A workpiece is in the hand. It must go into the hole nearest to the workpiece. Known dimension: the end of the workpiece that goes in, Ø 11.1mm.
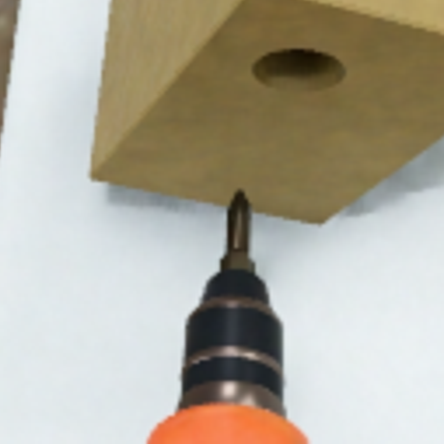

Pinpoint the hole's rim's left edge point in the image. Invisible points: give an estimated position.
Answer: (252, 69)
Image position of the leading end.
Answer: (240, 191)
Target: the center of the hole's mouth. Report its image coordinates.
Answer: (298, 71)
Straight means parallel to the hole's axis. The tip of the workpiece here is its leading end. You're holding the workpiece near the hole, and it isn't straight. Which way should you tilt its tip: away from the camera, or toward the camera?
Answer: toward
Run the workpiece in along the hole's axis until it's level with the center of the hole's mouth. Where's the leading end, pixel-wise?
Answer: (243, 93)
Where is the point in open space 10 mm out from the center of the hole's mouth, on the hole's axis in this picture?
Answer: (298, 146)
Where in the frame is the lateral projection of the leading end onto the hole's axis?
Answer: (298, 172)
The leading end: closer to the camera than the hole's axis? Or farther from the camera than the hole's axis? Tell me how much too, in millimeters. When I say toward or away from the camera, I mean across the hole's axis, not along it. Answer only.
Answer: 6.7 mm farther
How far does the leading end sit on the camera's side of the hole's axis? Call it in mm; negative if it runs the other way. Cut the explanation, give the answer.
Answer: -6.7
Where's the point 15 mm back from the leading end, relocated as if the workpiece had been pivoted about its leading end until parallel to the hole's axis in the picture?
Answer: (235, 317)
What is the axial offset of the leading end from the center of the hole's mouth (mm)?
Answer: 13.2
